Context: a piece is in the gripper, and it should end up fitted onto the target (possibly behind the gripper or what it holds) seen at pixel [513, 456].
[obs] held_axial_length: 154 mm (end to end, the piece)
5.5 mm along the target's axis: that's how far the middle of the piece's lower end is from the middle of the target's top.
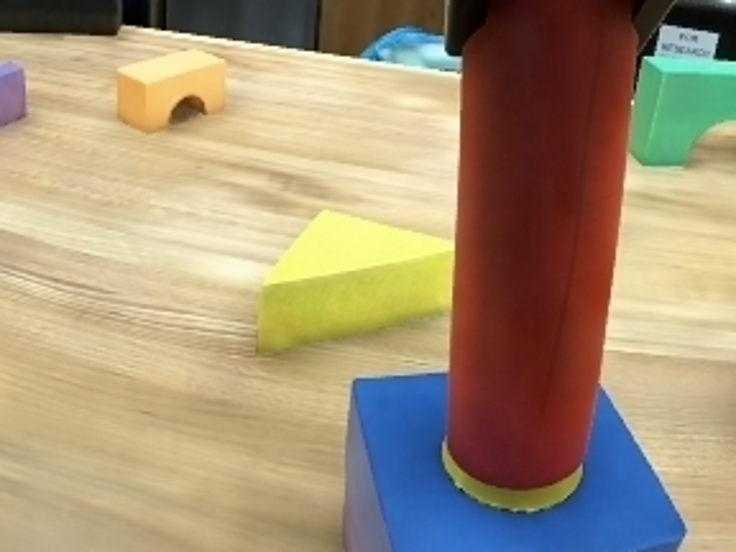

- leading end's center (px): (516, 443)
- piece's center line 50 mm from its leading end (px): (533, 283)
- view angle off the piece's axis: 48°
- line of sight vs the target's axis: 44°
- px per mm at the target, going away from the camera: 2.6
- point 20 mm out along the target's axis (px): (528, 403)
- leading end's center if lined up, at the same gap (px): (517, 442)
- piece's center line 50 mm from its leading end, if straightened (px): (556, 292)
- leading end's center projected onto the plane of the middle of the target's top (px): (512, 456)
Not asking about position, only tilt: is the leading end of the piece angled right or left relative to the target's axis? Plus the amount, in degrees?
right, 6°
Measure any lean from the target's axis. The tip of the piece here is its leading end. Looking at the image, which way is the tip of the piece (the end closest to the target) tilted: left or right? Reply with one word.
right
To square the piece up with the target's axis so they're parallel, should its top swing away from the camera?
no
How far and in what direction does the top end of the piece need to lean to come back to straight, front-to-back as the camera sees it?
2° toward the camera
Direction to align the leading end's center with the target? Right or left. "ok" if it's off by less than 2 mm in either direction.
ok
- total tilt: 7°
